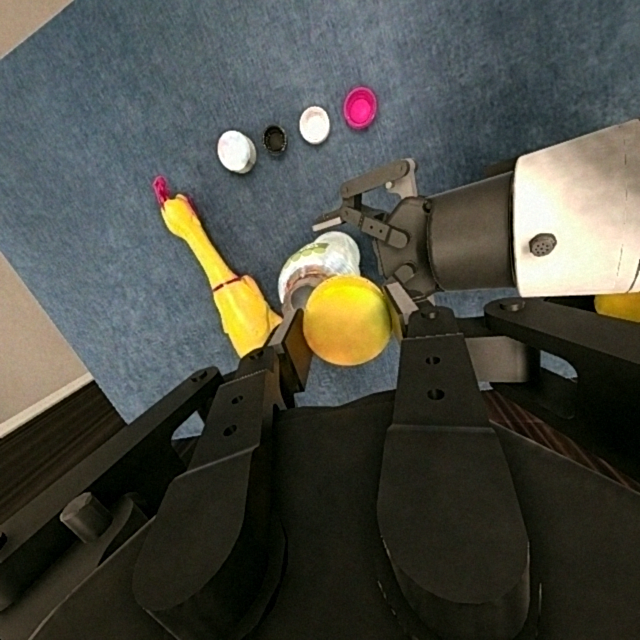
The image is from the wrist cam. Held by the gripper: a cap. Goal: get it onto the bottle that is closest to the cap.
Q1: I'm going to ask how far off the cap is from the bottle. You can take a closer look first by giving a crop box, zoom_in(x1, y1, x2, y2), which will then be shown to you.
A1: zoom_in(220, 180, 480, 440)
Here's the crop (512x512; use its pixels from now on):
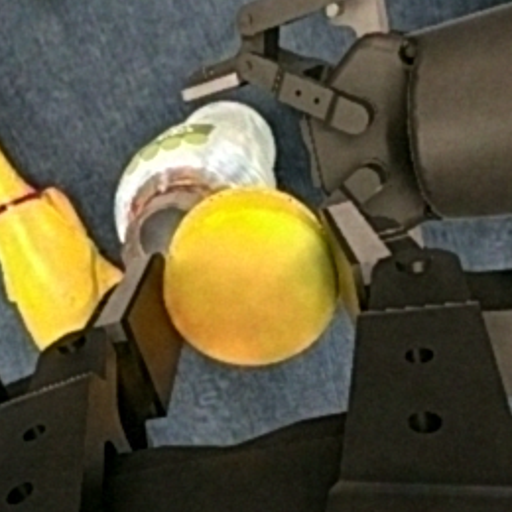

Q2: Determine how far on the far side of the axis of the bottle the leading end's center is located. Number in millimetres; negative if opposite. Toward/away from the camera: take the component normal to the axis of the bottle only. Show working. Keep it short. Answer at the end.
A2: Leading end at (248, 263), bottle at (173, 255)
Gap along the axis ≈ 26.4 mm
Pushed straight on, it lands at (253, 231)
Its miss has a component of 50.2 px closer to the camera
Scale that way ≈ 3.11 px/mm
Offset = 50.2 / 3.11 = 16.1 mm
Answer: -16.1

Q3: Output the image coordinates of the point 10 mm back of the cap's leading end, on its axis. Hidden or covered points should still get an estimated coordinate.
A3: (249, 280)

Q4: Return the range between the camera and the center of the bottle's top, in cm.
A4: 15.7 cm

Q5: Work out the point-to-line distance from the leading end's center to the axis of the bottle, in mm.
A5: 25.8
